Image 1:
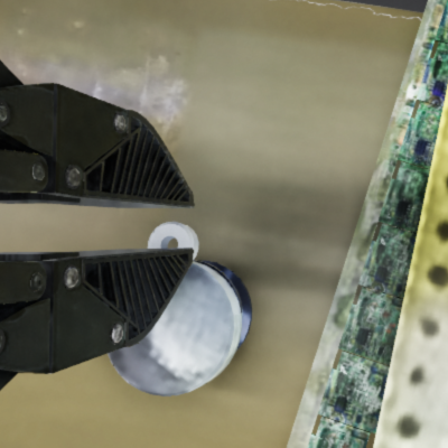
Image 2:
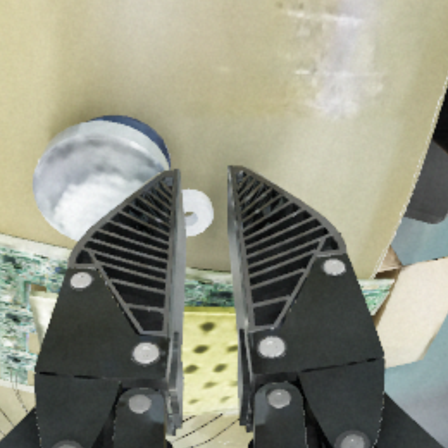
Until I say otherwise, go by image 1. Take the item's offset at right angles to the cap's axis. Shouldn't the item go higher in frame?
No
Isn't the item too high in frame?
Yes
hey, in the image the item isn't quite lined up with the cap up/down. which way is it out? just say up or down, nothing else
up
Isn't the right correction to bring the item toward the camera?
No
